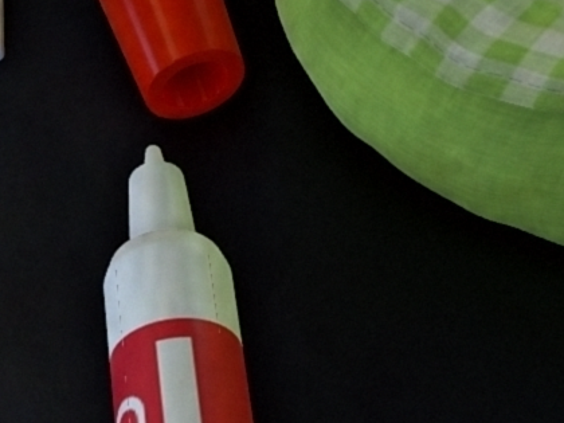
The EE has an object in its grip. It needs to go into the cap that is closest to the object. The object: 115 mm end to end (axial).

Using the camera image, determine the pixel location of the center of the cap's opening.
(195, 85)

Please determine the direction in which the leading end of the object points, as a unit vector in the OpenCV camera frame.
[-0.10, -0.87, 0.49]

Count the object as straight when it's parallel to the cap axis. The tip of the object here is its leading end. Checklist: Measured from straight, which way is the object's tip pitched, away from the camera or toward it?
The tip is pitched 13° away from the camera.

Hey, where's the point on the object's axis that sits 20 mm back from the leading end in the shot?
(164, 253)

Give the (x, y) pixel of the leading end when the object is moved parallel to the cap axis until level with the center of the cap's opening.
(133, 95)

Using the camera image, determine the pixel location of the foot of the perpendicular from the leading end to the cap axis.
(215, 138)

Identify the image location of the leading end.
(152, 148)

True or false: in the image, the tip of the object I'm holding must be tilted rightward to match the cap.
False

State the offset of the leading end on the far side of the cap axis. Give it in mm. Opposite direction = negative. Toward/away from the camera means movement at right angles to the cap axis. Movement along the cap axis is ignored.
-3.7

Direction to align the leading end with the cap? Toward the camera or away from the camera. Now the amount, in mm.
3.7 mm away

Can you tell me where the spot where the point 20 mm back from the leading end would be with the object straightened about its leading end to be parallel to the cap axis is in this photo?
(194, 262)

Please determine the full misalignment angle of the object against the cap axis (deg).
16
